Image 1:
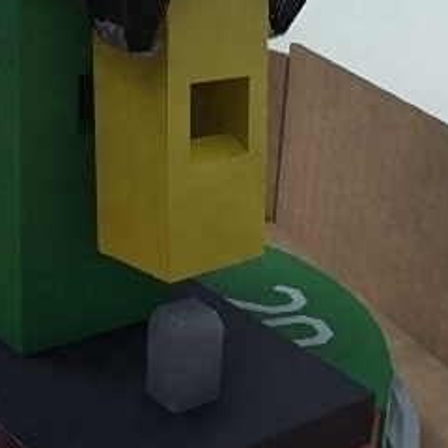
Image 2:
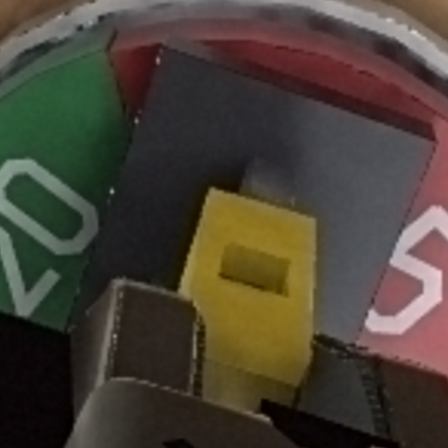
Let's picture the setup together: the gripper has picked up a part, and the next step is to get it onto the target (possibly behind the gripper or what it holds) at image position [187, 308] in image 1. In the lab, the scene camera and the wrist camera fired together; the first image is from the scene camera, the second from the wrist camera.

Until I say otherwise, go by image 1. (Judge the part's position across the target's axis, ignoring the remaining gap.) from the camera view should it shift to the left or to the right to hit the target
to the right

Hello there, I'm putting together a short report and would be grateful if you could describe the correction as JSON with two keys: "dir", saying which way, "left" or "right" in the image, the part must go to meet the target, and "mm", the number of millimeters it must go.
{"dir": "right", "mm": 0.8}

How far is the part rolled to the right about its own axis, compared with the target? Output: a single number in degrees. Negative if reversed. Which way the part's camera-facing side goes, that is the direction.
2.9

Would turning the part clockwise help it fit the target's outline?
Yes.

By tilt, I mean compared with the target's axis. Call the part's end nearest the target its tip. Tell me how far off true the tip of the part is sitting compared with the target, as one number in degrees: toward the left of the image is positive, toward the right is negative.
-2.6°

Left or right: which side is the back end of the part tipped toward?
Left

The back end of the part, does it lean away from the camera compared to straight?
Yes

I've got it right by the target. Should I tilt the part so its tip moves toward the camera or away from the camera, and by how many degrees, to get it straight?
Tip away from the camera, 3.6°

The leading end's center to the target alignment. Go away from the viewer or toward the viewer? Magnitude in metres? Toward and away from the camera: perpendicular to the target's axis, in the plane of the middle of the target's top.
0.0031 m toward
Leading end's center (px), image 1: [182, 254]
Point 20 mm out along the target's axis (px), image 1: [194, 152]
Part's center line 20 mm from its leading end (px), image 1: [181, 93]
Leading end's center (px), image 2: [247, 249]
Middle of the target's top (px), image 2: [264, 215]
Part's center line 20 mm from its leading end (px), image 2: [238, 326]
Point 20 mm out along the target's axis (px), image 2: [261, 275]
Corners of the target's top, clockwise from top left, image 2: [251, 188], [292, 203], [278, 241], [236, 227]
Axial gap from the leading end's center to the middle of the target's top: 0.0057 m
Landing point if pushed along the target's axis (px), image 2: [249, 232]
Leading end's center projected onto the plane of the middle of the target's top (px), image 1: [180, 296]
